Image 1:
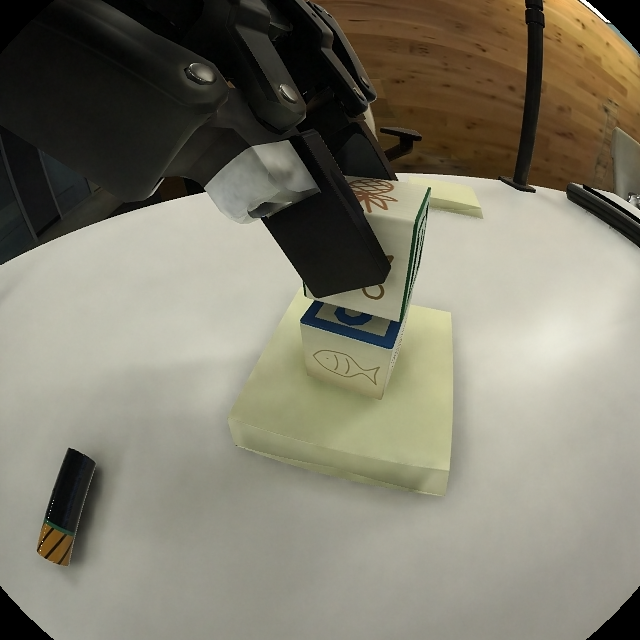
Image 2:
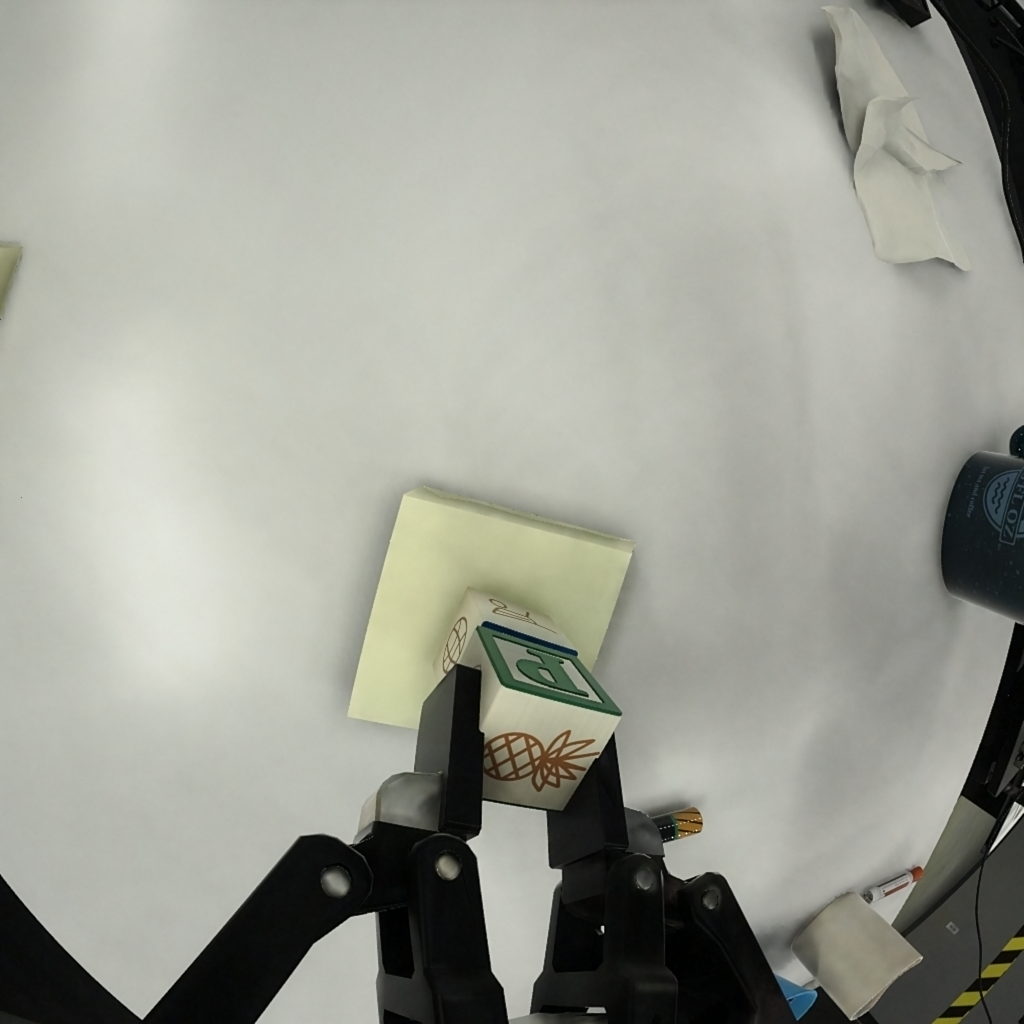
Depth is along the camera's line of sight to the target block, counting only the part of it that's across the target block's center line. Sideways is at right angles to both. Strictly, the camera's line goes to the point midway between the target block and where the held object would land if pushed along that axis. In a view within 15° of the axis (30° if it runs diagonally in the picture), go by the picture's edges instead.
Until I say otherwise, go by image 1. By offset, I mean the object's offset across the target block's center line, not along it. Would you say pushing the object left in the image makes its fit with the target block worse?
No
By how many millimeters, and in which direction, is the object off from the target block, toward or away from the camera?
3 mm away from the camera
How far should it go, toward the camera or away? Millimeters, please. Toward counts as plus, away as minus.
+3 mm
